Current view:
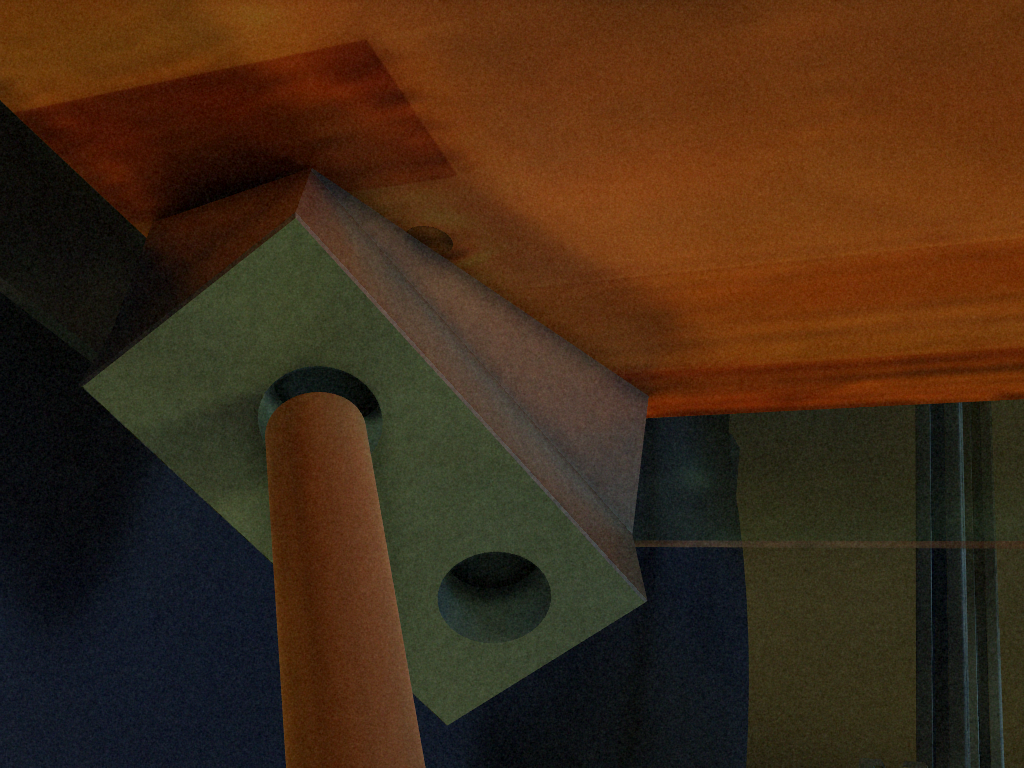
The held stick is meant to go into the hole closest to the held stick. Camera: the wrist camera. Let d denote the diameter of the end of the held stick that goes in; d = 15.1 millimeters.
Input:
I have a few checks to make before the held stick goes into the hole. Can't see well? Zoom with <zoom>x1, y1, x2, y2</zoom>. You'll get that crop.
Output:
<zoom>150, 160, 600, 610</zoom>
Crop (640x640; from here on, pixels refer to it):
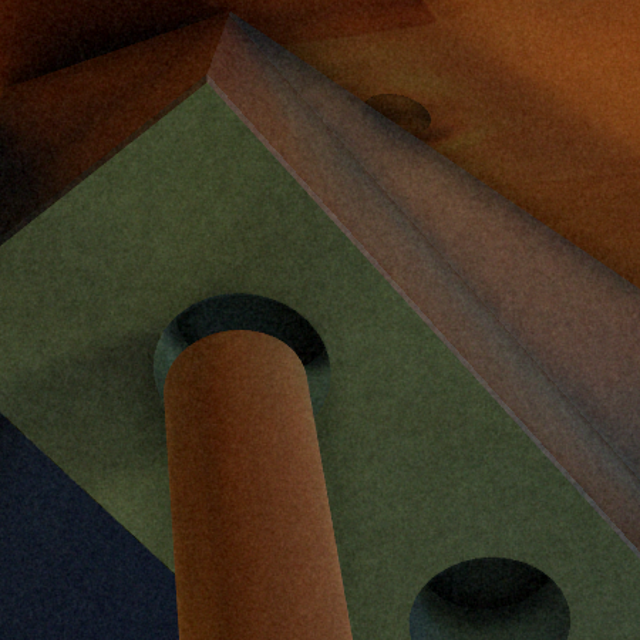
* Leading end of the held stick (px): [235, 385]
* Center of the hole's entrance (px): [242, 372]
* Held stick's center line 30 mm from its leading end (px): [262, 582]
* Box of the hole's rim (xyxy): [153, 293, 330, 447]
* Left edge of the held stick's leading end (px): [164, 379]
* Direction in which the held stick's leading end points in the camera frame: [-0.21, -0.57, 0.79]
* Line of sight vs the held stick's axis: 37 degrees
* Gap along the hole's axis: 3.6 mm
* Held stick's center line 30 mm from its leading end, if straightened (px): [199, 549]
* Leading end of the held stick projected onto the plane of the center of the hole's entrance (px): [239, 369]
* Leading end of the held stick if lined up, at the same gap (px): [238, 388]
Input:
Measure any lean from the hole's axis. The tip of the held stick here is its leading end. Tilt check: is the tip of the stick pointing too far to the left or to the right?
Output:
left
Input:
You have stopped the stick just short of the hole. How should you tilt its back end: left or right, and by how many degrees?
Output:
Left, 12°
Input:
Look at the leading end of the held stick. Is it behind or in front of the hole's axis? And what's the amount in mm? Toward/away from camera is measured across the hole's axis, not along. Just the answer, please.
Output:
In front, 0.3 mm
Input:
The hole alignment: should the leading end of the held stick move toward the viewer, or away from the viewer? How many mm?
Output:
Away, 0.3 mm
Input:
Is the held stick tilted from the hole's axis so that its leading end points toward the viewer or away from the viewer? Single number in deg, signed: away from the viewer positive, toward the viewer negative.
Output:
-6
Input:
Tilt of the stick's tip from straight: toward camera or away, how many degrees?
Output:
Toward, 6°
